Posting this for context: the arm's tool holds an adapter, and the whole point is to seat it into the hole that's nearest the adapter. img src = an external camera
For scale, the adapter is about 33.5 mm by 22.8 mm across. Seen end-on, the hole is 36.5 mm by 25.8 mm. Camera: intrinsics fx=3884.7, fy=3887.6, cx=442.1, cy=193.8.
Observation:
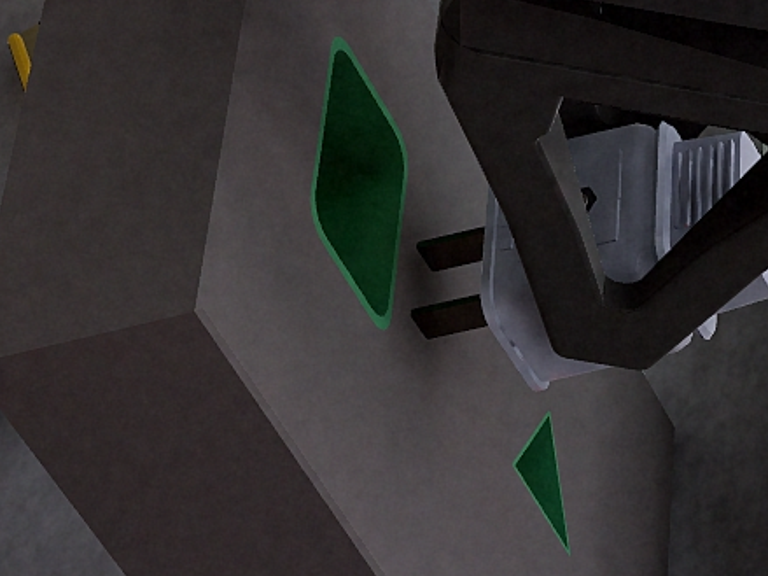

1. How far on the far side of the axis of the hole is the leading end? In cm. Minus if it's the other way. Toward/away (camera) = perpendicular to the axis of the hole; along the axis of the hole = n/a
1.2
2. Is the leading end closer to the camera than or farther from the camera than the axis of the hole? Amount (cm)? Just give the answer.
farther, 1.2 cm
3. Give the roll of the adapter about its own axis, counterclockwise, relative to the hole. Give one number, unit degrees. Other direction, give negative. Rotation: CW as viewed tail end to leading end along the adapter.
3
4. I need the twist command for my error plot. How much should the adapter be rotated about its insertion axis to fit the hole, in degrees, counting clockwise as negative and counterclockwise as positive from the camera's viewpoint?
-3°
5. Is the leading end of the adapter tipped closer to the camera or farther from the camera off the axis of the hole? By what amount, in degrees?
farther, 1°
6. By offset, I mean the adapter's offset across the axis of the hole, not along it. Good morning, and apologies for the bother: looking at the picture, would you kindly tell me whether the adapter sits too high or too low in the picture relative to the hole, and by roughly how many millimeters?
Too low, by 18 mm
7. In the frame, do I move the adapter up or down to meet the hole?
up
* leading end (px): (420, 290)
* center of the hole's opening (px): (361, 182)
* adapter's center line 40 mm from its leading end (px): (669, 234)
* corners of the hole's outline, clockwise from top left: (336, 36), (406, 151), (385, 330), (312, 215)
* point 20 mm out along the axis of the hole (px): (485, 151)
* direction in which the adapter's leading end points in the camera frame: [-0.91, 0.22, 0.35]
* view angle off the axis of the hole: 69°
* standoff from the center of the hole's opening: 0.1 cm
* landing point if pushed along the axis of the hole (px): (416, 291)
